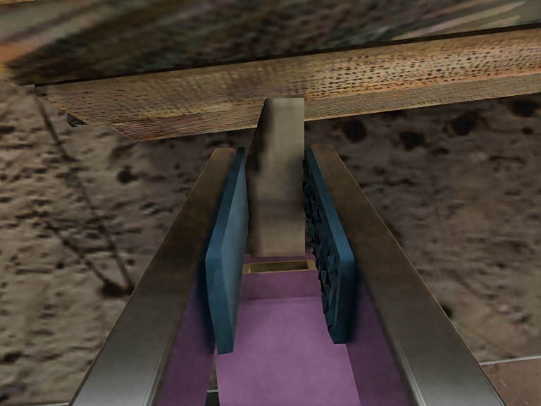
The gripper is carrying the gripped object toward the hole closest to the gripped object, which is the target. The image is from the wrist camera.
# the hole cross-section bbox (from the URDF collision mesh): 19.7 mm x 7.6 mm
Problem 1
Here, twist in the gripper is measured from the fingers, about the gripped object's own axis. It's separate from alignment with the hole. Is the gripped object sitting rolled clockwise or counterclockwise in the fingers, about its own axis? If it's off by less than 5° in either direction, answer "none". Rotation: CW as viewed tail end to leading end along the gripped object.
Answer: none
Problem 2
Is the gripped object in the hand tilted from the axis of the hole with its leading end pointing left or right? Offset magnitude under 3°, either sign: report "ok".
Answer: ok
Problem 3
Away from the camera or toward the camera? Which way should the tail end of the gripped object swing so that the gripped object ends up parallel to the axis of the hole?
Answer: Away
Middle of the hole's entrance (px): (278, 266)
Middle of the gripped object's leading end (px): (277, 251)
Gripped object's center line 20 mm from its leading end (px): (275, 197)
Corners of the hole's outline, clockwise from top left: (249, 264), (306, 260), (309, 269), (248, 272)
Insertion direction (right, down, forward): [0.07, 0.98, 0.17]
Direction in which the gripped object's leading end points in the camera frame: [0.05, 0.89, 0.46]
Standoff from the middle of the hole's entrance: 5.1 mm
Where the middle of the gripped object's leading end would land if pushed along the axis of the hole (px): (278, 265)
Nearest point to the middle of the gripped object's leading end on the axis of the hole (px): (277, 252)
